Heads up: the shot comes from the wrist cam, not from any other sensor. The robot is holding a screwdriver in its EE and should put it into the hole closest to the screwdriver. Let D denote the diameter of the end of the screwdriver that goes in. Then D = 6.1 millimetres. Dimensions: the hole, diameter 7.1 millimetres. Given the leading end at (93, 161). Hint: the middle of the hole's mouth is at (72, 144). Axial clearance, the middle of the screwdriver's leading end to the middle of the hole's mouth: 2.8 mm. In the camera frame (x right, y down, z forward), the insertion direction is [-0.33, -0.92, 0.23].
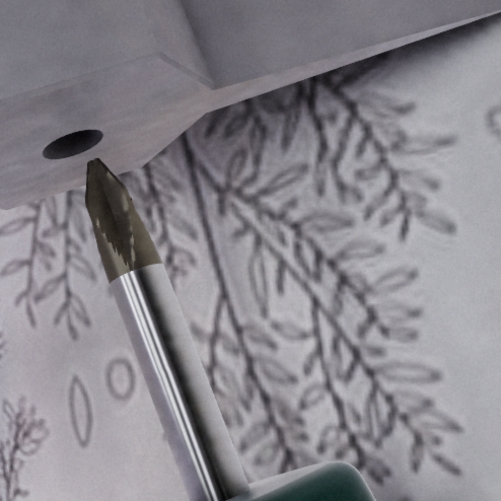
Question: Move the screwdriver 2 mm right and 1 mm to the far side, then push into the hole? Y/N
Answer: No. That move goes the wrong way. Move the screwdriver 2 mm left and 1 mm to the far side. Then push it straight in.
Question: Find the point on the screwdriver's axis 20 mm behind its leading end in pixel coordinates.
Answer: (159, 334)
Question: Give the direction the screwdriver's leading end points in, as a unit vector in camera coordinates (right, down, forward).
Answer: [-0.35, -0.91, 0.22]
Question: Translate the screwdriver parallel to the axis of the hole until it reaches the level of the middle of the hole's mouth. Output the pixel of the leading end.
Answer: (85, 137)
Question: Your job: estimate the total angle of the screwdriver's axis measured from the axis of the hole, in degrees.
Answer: 1
